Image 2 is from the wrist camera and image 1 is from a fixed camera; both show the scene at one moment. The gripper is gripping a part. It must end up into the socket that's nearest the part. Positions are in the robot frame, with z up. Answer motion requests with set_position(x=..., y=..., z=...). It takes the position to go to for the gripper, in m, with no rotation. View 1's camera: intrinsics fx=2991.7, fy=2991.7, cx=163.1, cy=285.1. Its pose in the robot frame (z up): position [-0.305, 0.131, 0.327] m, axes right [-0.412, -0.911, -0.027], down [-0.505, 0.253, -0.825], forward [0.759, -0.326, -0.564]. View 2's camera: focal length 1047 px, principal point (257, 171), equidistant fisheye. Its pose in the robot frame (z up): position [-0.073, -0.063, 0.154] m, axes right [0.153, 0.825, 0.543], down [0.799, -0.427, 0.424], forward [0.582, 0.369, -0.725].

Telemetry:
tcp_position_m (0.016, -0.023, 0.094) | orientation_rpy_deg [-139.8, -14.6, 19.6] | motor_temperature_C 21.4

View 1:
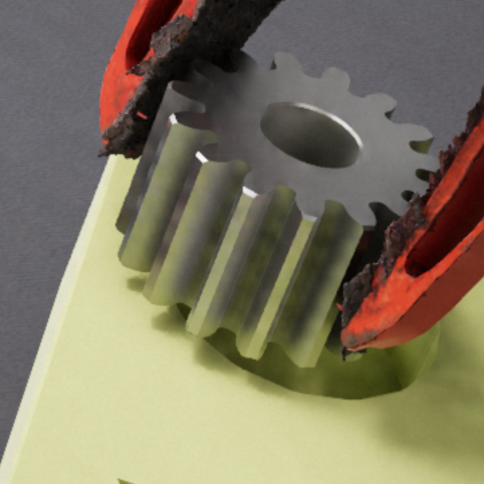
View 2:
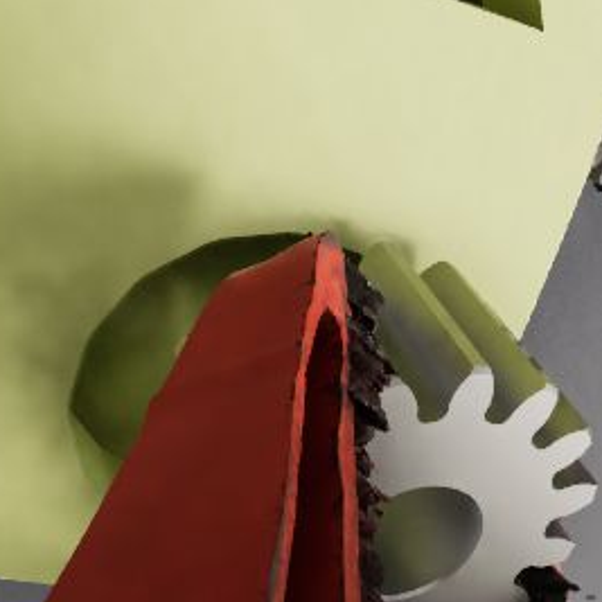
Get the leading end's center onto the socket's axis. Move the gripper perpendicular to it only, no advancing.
set_position(x=0.015, y=-0.031, z=0.091)
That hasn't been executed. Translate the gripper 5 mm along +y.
set_position(x=0.016, y=-0.018, z=0.094)
